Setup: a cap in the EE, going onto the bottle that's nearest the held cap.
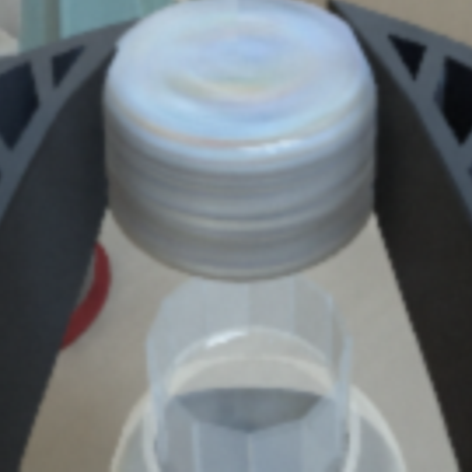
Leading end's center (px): (241, 170)
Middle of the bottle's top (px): (248, 339)
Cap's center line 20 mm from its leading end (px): (239, 59)
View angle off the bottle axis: 41.1°
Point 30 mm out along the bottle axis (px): (242, 195)
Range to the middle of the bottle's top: 14.6 cm
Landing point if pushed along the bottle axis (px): (248, 353)
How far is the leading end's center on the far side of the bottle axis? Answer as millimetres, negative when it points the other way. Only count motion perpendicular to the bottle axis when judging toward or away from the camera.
-2.7
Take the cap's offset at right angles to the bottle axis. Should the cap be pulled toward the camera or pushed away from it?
pushed
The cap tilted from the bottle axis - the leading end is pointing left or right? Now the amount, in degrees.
Left, 0.7°
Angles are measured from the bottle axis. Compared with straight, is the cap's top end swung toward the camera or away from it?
The top end is swung toward the camera.
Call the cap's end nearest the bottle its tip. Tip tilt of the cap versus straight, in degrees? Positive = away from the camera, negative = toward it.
+4.0°
